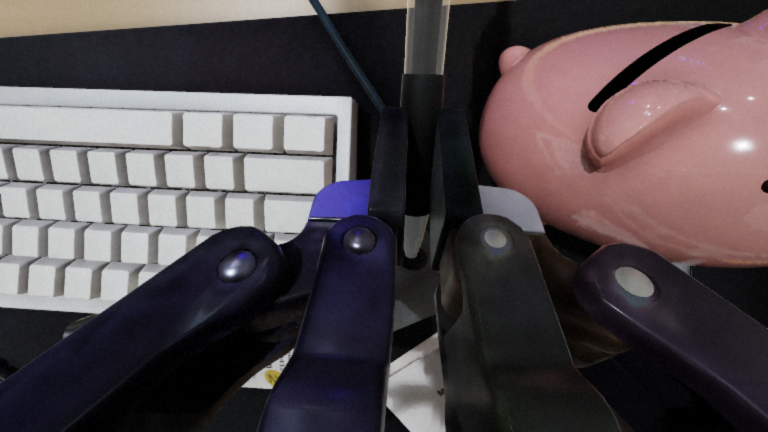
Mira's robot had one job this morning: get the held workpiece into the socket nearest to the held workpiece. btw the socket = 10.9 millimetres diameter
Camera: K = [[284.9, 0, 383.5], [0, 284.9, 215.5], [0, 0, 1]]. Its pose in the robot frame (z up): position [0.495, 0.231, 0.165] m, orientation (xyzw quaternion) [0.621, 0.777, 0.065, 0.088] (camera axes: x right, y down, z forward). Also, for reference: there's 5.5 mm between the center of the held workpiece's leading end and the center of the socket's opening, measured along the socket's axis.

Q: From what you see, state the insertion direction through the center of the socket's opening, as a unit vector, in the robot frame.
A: [0.84, 0.14, -0.53]
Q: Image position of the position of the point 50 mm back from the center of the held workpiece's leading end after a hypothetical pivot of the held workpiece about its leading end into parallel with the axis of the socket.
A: [429, 110]
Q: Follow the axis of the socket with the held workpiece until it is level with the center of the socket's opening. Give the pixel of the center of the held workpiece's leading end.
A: [409, 265]
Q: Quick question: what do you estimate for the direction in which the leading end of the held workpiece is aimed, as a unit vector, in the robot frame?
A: [0.95, 0.18, -0.24]
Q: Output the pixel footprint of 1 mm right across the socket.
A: 2.8
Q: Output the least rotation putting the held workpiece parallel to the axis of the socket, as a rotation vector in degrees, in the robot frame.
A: [-4, 18, -1]
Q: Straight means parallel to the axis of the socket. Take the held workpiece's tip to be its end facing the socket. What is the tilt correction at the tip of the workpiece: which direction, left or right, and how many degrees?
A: Left, 3°
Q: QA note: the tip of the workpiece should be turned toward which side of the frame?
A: Left
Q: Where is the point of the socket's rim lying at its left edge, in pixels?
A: [397, 255]
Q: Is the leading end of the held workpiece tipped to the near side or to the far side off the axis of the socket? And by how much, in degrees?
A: near side, 18°
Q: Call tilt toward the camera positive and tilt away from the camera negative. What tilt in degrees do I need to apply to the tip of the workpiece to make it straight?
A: -18°
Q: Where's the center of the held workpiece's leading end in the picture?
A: [411, 255]
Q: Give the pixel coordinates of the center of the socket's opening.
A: [412, 257]
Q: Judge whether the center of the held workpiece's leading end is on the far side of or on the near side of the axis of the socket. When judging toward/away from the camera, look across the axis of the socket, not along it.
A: near side
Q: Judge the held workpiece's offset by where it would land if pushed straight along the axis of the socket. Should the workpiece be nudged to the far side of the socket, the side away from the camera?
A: Yes
